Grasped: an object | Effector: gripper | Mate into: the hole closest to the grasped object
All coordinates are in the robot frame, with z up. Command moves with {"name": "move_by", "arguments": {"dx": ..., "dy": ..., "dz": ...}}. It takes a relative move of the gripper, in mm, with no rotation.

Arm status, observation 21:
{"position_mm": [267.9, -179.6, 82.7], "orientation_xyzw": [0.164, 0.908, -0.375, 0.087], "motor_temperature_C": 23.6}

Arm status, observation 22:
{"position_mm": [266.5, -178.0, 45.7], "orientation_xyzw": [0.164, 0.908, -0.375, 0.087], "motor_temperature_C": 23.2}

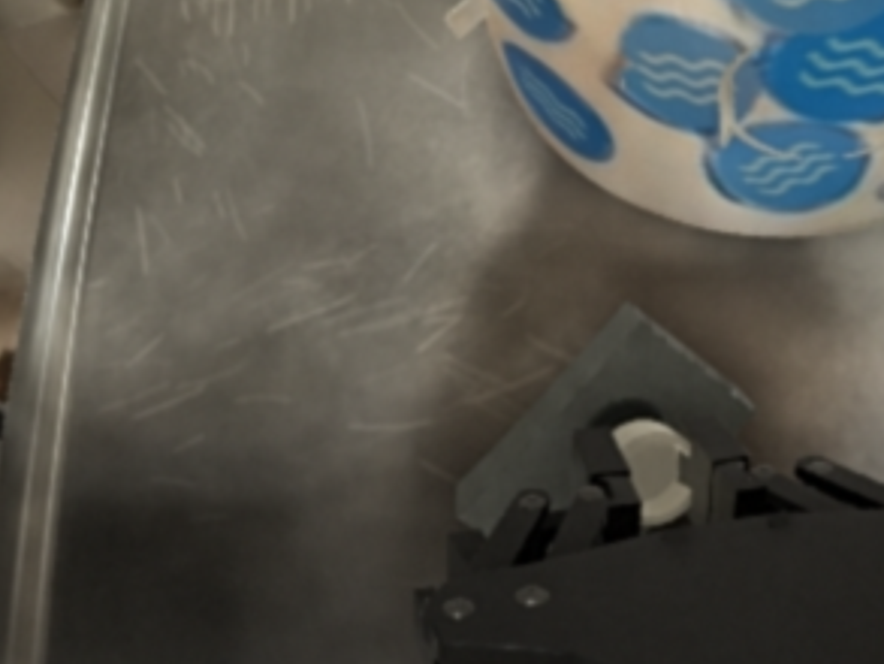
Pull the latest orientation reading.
[0.164, 0.908, -0.375, 0.087]
